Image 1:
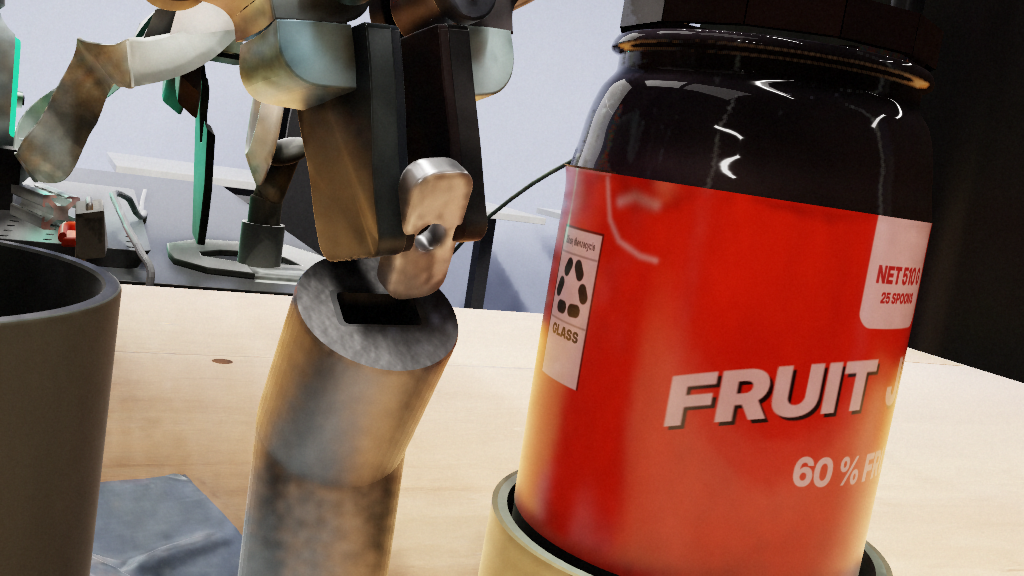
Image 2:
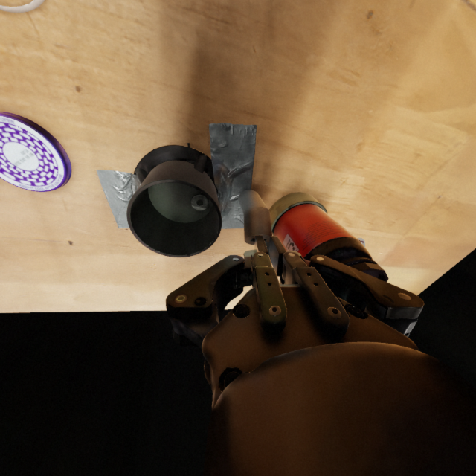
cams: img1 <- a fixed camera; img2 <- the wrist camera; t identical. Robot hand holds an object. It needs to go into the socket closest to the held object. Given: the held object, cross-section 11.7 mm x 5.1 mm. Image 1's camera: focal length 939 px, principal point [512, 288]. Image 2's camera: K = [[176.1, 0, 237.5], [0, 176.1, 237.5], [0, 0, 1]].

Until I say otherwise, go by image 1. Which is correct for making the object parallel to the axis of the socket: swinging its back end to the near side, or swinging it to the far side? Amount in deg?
5° to the near side
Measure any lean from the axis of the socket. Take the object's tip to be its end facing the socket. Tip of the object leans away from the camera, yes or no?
No
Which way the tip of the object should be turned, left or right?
It should be turned to the left.
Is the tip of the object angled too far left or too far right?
Too far right
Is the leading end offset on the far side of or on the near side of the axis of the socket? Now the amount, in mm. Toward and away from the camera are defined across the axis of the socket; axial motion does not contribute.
4.4 mm to the far side
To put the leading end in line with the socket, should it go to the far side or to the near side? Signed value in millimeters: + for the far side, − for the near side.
-4.4
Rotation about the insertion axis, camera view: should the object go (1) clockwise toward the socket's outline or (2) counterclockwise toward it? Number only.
1
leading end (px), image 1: [407, 291]
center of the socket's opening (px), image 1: [379, 308]
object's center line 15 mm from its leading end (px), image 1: [426, 218]
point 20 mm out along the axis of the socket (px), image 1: [414, 219]
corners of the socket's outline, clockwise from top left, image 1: [335, 292], [411, 294], [423, 325], [344, 323]
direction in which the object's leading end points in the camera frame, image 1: [-0.28, 0.80, 0.53]
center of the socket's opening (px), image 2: [258, 240]
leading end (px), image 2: [263, 242]
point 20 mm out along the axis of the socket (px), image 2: [259, 259]
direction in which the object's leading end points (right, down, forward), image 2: [0.00, -0.87, 0.50]
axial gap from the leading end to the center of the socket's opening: 2.4 mm
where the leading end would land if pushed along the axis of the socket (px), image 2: [263, 239]
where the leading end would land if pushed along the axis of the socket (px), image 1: [403, 300]
